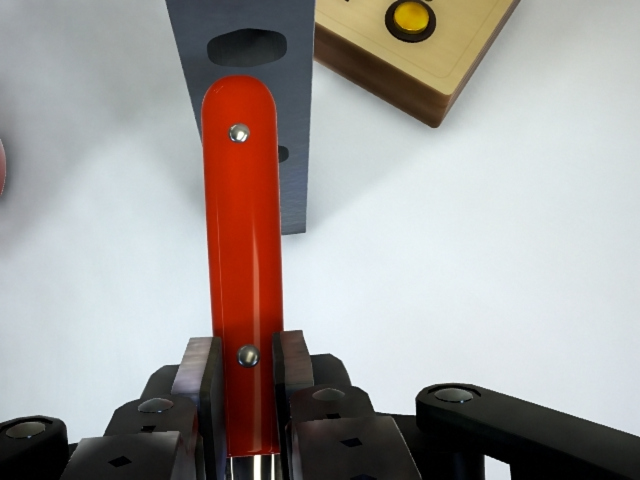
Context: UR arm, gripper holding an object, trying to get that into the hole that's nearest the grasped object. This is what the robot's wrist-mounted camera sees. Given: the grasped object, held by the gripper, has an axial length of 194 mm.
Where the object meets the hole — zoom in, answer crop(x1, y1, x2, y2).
crop(20, 0, 400, 380)
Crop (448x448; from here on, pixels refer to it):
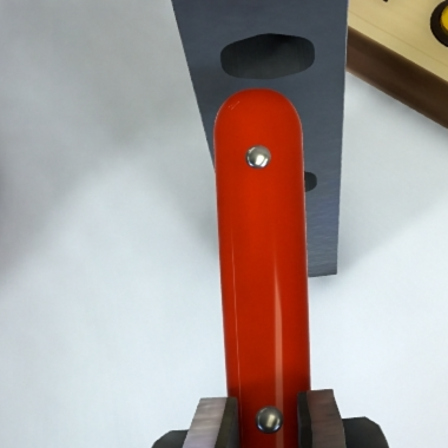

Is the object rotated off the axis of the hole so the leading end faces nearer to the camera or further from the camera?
Nearer

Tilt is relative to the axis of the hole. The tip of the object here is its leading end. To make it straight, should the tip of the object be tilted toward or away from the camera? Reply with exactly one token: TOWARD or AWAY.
AWAY

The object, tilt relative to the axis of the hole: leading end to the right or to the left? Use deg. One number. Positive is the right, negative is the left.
4

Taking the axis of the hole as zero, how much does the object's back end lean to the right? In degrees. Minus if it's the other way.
-4

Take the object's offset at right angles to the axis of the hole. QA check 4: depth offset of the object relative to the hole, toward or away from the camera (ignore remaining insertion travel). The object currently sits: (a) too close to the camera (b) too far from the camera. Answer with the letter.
a
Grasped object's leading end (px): (256, 91)
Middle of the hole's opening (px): (268, 57)
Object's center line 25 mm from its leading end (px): (261, 206)
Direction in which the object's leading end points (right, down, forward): [-0.07, -0.96, 0.28]
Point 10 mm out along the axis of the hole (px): (272, 97)
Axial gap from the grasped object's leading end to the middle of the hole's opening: 12.0 mm
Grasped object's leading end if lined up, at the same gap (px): (273, 105)
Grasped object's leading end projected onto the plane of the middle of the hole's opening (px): (251, 41)
